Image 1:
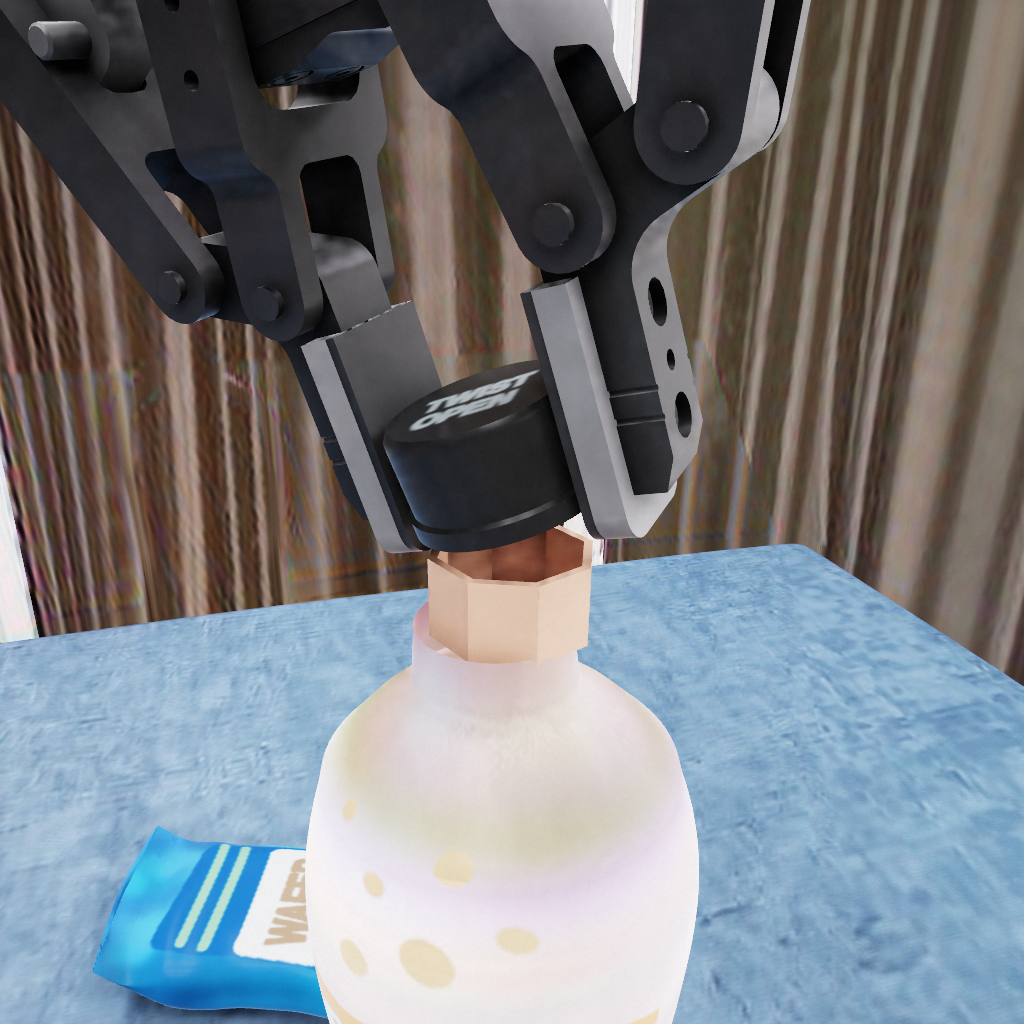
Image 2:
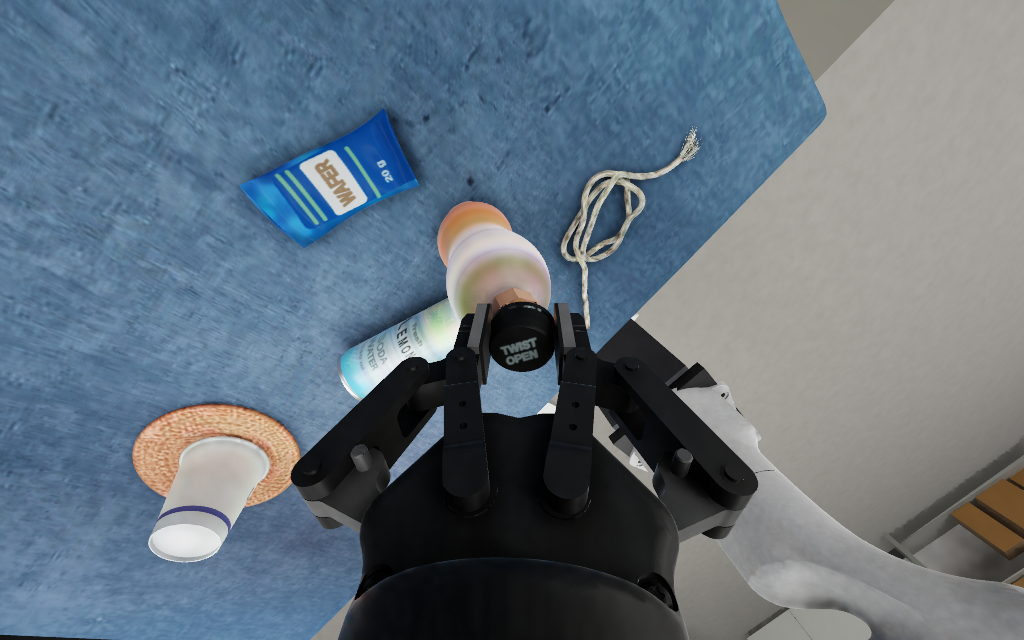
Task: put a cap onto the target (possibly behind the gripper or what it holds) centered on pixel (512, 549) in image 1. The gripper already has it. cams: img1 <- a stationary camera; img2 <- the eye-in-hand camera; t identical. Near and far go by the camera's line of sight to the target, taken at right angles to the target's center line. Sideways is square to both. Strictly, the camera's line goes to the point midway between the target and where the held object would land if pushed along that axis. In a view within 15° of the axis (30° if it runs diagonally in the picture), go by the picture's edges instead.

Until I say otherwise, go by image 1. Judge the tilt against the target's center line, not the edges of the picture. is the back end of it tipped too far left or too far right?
left

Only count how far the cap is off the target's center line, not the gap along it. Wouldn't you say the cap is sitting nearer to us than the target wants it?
No

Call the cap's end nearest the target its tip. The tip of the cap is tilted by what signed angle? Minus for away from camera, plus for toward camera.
-2°
